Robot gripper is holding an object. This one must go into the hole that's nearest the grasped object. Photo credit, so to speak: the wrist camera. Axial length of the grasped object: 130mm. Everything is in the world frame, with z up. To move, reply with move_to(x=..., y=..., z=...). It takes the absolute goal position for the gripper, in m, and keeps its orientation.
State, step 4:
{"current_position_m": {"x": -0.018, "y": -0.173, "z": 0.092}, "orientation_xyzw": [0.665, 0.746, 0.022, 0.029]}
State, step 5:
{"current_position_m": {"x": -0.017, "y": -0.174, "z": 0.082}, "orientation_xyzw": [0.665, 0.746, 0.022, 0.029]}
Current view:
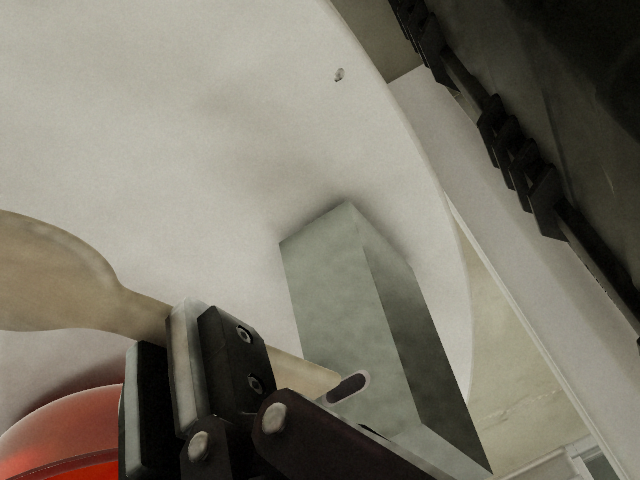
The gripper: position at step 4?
{"x": -0.018, "y": -0.173, "z": 0.092}
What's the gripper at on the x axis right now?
-0.017
